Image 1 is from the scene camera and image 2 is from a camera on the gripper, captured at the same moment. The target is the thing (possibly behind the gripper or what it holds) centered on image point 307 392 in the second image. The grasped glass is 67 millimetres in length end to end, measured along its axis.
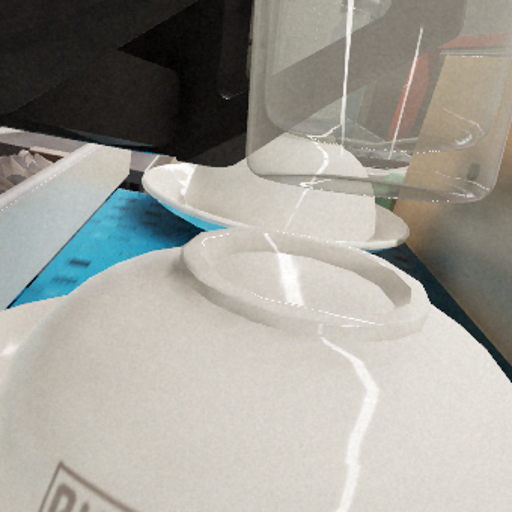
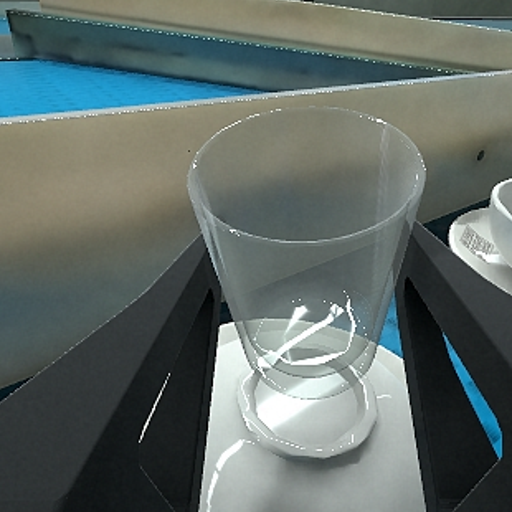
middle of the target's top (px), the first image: (306, 265)
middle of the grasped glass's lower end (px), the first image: (363, 190)
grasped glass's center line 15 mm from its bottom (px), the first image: (377, 98)
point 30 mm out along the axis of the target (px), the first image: (348, 94)
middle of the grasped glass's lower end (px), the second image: (309, 342)
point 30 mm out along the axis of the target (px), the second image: (321, 324)
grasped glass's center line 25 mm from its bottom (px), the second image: (308, 292)
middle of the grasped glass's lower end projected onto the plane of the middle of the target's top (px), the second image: (303, 376)
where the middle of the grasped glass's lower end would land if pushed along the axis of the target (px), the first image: (339, 277)
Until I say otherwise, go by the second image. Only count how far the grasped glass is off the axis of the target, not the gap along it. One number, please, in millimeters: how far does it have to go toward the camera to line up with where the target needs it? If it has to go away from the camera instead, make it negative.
+6.0 mm
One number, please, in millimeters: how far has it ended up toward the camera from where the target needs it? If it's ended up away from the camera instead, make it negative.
-6.0 mm
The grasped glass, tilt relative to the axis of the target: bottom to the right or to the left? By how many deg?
6.7° right
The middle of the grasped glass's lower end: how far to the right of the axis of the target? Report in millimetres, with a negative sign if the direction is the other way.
-2.5
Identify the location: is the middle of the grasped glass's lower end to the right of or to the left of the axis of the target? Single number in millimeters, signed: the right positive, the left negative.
-2.5
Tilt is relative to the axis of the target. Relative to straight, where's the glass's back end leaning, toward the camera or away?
It's leaning toward the camera.
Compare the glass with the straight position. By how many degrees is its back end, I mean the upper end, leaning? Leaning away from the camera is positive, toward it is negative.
-13.0°
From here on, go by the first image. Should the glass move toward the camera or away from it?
away
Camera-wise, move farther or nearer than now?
Farther
